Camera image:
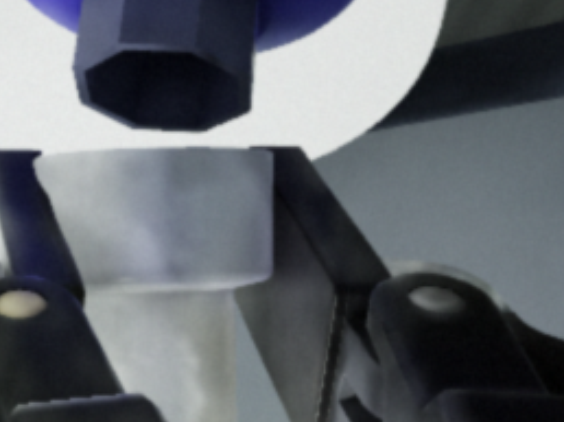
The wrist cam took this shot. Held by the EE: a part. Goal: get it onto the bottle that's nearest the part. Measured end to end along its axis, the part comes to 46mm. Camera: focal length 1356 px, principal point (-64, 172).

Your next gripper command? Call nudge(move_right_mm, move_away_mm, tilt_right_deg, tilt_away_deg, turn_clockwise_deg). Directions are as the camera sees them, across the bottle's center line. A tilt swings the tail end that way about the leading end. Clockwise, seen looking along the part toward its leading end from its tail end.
nudge(0.3, 0.5, -8, -23, 0)
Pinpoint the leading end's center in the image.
(151, 155)
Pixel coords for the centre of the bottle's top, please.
(162, 90)
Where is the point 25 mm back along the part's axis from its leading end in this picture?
(157, 363)
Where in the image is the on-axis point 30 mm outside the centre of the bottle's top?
(135, 316)
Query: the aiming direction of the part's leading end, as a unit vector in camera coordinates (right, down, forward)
[-0.02, -1.00, 0.05]
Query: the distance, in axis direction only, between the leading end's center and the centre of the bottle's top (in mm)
9.4 mm
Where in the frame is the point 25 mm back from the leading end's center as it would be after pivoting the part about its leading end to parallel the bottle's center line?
(128, 351)
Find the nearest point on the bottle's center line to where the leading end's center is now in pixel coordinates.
(154, 157)
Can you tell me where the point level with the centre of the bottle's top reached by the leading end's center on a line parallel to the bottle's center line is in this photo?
(159, 88)
